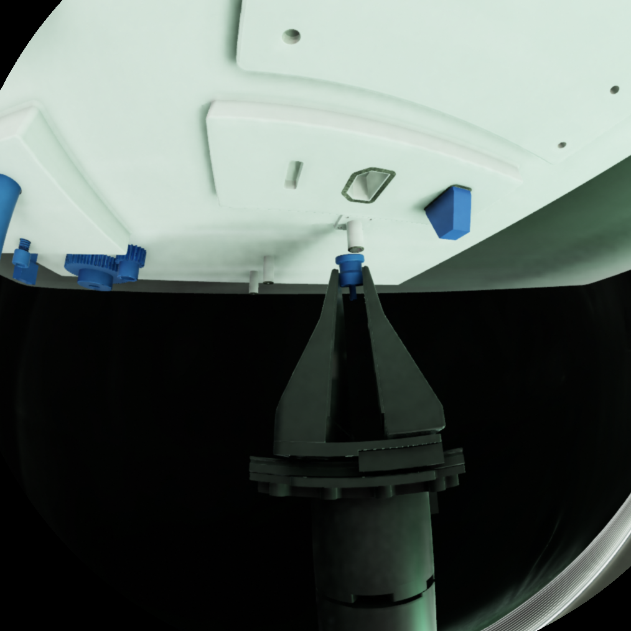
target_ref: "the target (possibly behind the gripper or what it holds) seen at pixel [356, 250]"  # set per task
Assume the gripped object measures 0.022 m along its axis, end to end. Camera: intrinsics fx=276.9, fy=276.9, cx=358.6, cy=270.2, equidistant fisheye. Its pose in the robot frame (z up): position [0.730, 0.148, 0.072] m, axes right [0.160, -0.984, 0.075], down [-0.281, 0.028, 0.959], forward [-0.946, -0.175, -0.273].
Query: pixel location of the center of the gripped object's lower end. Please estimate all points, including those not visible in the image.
(349, 256)
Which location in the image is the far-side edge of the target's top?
(356, 253)
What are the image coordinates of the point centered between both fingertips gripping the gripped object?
(352, 274)
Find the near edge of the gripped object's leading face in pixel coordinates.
(349, 253)
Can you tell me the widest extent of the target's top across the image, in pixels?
17 px
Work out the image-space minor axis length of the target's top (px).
6 px
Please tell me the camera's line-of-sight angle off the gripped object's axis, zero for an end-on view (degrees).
79°
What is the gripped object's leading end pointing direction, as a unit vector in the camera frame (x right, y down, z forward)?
[-0.09, -0.99, 0.14]
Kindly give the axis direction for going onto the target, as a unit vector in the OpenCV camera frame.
[-0.08, -0.96, 0.27]
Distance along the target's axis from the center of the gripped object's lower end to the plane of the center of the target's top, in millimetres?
3.0 mm
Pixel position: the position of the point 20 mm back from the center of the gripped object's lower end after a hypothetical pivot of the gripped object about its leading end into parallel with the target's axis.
(352, 295)
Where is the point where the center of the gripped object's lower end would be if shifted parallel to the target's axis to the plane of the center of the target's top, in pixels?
(349, 250)
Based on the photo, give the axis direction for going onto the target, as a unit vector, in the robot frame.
[0.00, 0.00, -1.00]
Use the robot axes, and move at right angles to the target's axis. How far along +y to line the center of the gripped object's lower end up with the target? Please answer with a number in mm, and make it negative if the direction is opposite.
-3.5
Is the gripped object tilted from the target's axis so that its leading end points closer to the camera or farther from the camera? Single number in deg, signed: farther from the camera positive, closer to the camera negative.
-8
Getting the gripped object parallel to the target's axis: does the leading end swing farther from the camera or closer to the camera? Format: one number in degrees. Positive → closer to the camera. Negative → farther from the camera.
-8
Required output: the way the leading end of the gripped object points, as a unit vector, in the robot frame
[0.13, 0.04, -0.99]
